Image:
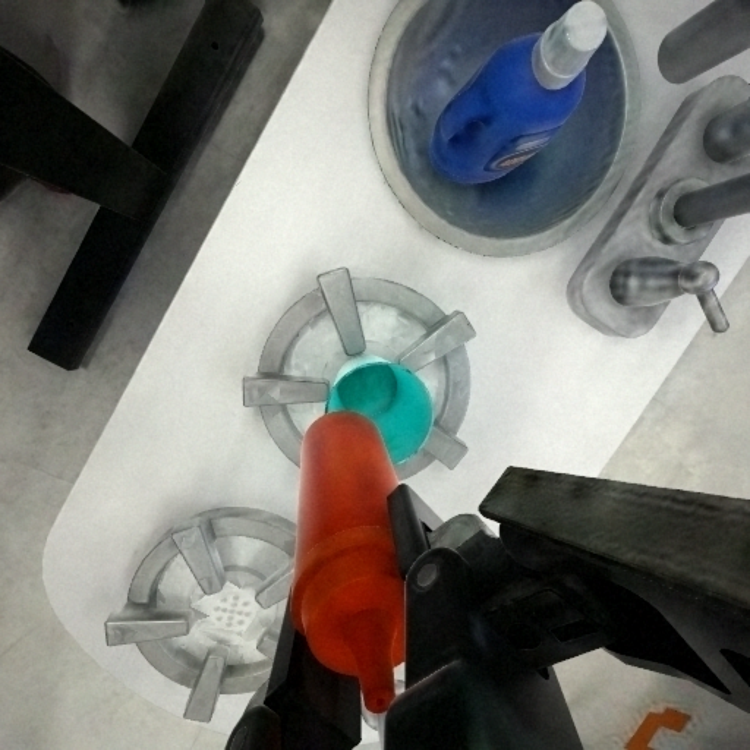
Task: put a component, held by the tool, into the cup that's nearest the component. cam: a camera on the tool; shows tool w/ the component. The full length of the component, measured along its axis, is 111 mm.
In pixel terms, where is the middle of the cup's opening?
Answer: [379, 416]
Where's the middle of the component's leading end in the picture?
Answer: [342, 447]
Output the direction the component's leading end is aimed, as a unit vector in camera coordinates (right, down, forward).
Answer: [-0.12, -0.23, 0.96]
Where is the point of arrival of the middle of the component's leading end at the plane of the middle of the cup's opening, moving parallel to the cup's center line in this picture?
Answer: [342, 446]
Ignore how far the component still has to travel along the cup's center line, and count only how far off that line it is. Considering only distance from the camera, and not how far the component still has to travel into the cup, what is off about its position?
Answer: It is too far from the camera
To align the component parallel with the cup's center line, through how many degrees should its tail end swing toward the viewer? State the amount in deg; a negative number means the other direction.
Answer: 3.8
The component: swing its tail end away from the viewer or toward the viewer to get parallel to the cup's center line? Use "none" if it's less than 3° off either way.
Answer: toward
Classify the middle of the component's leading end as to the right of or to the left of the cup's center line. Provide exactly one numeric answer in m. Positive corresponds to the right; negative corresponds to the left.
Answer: -0.0190
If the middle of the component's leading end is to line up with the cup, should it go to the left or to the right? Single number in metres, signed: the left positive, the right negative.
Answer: -0.0190
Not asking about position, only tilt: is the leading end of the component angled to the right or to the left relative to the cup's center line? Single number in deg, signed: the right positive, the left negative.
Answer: -0.5
